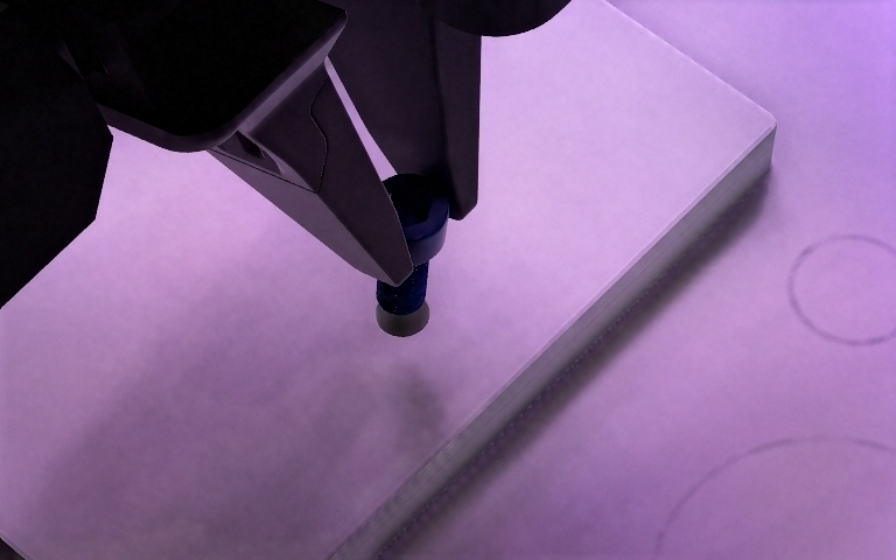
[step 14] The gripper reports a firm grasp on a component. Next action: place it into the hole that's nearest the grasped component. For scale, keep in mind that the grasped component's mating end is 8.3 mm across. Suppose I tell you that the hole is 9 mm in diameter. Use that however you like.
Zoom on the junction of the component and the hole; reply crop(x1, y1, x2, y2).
crop(270, 160, 530, 420)
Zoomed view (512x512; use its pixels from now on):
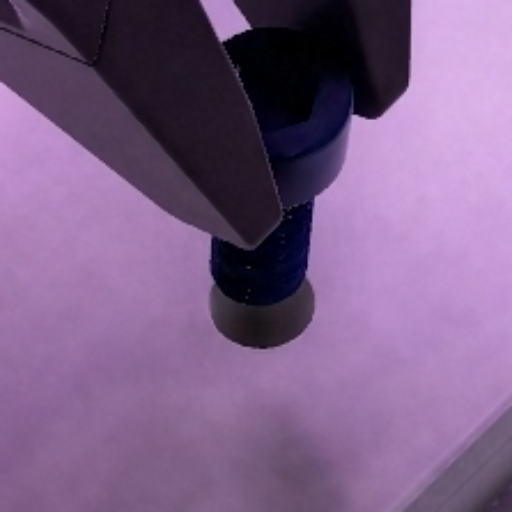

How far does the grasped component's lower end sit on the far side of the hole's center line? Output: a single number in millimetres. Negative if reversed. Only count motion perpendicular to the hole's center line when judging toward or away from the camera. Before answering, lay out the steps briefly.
Leading end at [258, 266], hole at [261, 302]
Gap along the axis ≈ 10.4 mm
Pushed straight in, it lands at [260, 333]
Its miss has a component of 30.4 px closer to the camera
Scale that way ≈ 9.84 px/mm
Offset = 30.4 / 9.84 = 3.1 mm
=> -3.1

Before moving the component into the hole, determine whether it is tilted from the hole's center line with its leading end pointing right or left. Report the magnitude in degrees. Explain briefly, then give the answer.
Leading end at [258, 266]
20 mm back along its center line: [273, 145]
If it were straight, that would be at [254, 132]
The difference has a component of 18.4 px right
At about 12.34 px/mm, that's 18.4 / 12.34 = 1.5 mm
Its rear end leans asin(1.5 / 20) = 4° that way, so its leading end points left
=> left, 4°

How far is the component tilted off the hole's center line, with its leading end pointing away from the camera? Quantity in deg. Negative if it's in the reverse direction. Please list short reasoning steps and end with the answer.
Leading end at [258, 266]
20 mm back along its center line: [273, 145]
If it were straight, that would be at [254, 132]
The difference has a component of 13.3 px closer to the camera
At about 10.19 px/mm, that's 13.3 / 10.19 = 1.3 mm
Its rear end leans asin(1.3 / 20) = 4° that way, so its leading end points farther from the camera
=> 4

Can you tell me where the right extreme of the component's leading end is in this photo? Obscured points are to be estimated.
[307, 267]

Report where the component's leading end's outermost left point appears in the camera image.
[209, 266]

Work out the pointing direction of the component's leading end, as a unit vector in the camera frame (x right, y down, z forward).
[-0.08, 0.49, 0.87]
